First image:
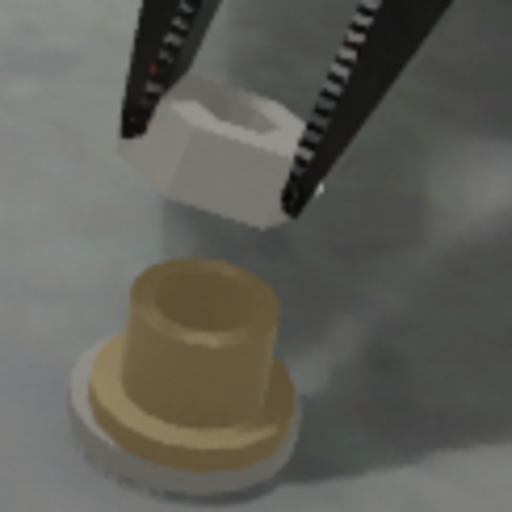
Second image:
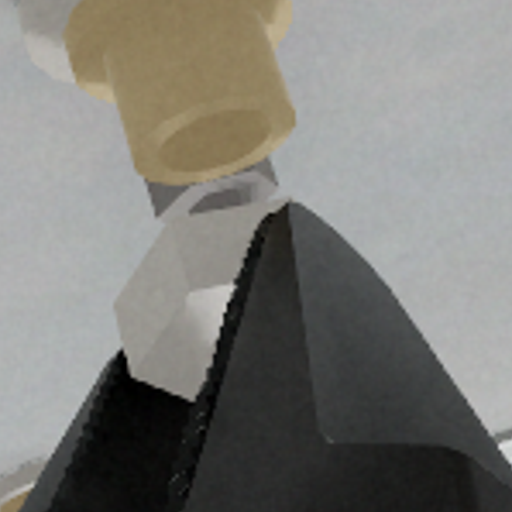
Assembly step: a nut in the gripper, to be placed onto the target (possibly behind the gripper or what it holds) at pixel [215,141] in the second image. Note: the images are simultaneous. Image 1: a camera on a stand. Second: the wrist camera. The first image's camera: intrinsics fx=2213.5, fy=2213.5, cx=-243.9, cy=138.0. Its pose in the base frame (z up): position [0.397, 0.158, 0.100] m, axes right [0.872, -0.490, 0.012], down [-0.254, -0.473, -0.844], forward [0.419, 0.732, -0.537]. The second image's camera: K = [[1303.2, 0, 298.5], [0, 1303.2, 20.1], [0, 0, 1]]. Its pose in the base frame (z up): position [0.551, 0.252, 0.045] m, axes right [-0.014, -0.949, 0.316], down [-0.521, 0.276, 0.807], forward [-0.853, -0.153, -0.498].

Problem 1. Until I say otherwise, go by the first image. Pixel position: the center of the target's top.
[204, 300]
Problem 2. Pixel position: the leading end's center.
[209, 182]
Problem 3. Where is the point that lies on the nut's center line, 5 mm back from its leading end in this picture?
[237, 113]
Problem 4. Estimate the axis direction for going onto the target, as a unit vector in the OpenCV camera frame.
[-0.01, 0.84, 0.54]
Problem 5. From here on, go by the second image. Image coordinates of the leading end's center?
[231, 280]
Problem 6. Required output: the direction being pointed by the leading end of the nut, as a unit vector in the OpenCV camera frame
[-0.27, -0.59, 0.76]
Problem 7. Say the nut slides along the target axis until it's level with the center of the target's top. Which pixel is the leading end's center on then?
[188, 147]
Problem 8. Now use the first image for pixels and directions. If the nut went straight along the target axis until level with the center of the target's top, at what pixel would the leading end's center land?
[193, 286]
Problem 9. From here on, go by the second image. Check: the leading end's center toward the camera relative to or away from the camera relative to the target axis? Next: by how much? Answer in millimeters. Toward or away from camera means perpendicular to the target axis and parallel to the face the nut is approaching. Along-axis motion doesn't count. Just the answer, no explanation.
0 mm
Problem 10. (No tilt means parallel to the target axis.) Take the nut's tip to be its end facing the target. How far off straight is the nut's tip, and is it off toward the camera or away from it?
19°, away from the camera
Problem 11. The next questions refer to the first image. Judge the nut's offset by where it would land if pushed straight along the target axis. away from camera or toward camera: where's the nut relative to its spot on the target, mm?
away from camera, 1 mm
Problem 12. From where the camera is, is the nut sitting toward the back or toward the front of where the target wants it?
back
